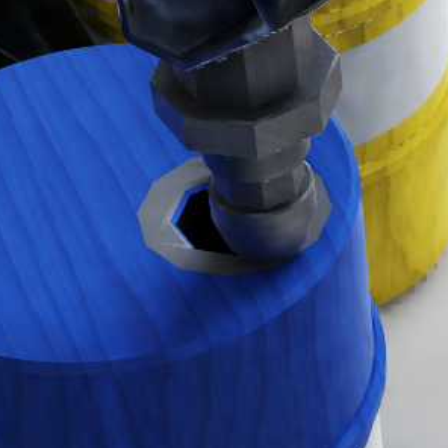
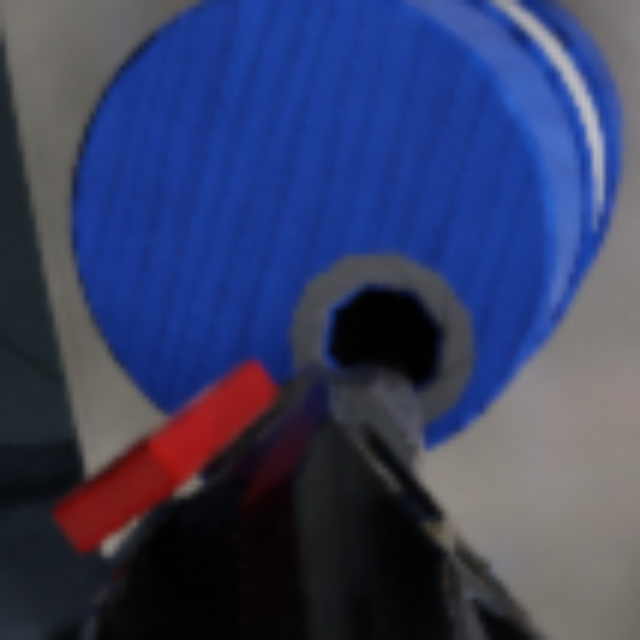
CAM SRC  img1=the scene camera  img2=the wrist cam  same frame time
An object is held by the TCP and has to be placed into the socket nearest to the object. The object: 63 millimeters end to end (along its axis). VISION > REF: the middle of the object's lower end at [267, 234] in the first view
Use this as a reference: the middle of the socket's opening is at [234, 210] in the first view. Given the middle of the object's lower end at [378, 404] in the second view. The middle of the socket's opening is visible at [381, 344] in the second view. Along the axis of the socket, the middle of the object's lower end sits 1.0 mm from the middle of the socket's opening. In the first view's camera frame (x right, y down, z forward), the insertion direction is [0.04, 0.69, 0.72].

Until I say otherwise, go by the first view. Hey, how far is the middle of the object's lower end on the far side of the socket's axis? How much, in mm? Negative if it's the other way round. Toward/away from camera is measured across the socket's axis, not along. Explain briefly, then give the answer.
The first view: leading end at [267, 234], socket at [234, 210]
The second view: leading end at [378, 404], socket at [381, 344]
Let g be the gap along the axis, d the offset away from the first view's camera, and s the offset to the right in the first view
s ≈ 3.4 mm
In the first view it looks -3.2 mm out along the axis: 0.77 g + 0.64 d = -3.2
In the second view it looks 5.5 mm out along the axis: 0.34 g - 0.92 d - 0.17 s = 5.5
Solving: g = 1.0 mm, d = -6.2 mm
Final answer: -6.2
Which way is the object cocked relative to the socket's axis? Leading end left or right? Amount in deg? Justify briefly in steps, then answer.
Leading end at [267, 234]
20 mm back along its center line: [248, 94]
If it were straight, that would be at [250, 94]
The difference has a component of 2.6 px left
At about 9.24 px/mm, that's 2.6 / 9.24 = 0.3 mm
Its rear end leans asin(0.3 / 20) = 1° that way, so its leading end points right
Final answer: Right, 1°
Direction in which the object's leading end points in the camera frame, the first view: [0.05, 0.69, 0.73]
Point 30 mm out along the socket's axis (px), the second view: [313, 418]
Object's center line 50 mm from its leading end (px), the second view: [245, 554]
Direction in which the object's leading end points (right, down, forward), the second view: [0.13, -0.17, 0.98]
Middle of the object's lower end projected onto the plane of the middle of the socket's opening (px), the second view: [380, 402]
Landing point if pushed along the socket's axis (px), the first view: [268, 241]
